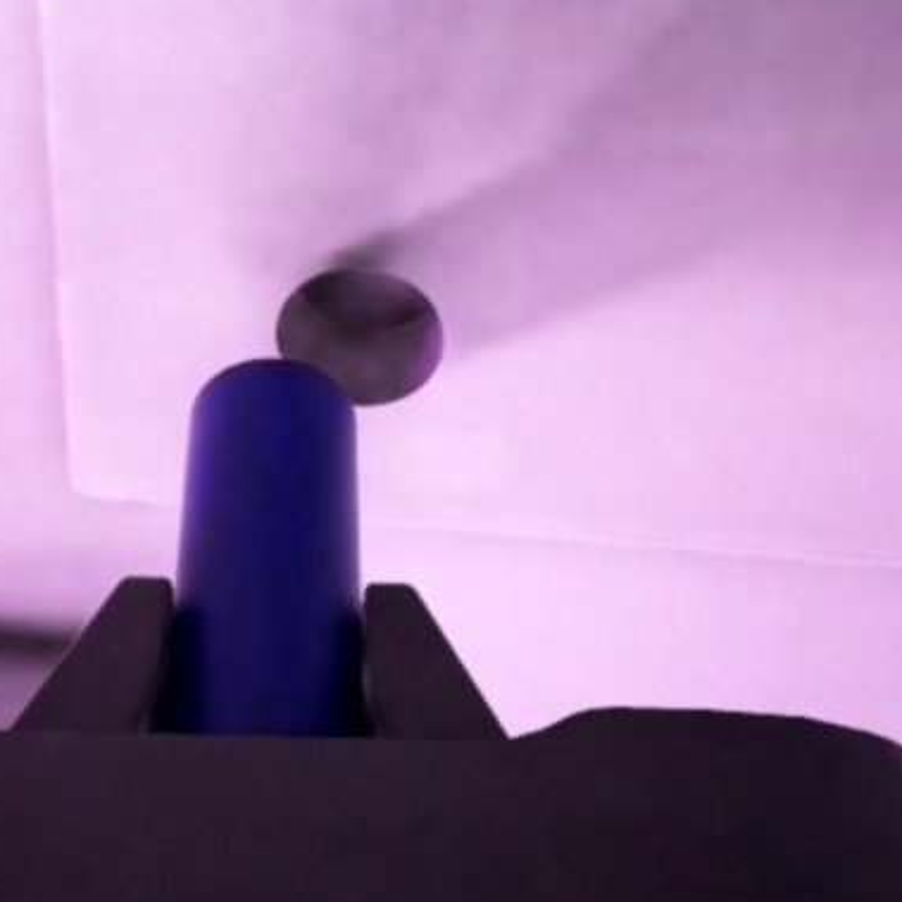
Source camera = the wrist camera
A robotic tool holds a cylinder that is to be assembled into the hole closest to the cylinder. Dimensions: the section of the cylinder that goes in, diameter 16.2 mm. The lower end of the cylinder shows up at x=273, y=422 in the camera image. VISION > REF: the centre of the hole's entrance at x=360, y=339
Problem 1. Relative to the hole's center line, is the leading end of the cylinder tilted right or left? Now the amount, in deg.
left, 4.8°
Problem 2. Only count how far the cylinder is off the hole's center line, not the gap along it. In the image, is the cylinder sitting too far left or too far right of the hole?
Left
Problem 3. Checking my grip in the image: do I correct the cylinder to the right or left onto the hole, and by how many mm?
Right, 7.1 mm
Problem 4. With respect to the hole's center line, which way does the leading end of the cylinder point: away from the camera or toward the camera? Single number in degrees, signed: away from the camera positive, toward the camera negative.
0.7
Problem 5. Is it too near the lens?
No
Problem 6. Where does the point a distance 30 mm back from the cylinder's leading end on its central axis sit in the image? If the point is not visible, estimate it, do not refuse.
x=262, y=642
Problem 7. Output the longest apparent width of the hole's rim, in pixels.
167 px
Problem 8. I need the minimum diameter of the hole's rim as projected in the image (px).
136 px
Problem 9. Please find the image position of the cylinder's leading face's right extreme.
x=356, y=431
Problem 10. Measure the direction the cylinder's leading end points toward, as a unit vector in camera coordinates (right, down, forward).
[0.01, -0.62, 0.79]
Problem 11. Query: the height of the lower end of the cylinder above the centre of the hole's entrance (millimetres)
11.8 mm
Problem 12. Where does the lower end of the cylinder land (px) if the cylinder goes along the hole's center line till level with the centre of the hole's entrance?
x=286, y=351
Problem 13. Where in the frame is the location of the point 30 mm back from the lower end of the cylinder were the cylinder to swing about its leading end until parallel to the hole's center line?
x=232, y=641
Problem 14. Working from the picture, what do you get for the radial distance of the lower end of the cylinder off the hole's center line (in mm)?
7.7 mm
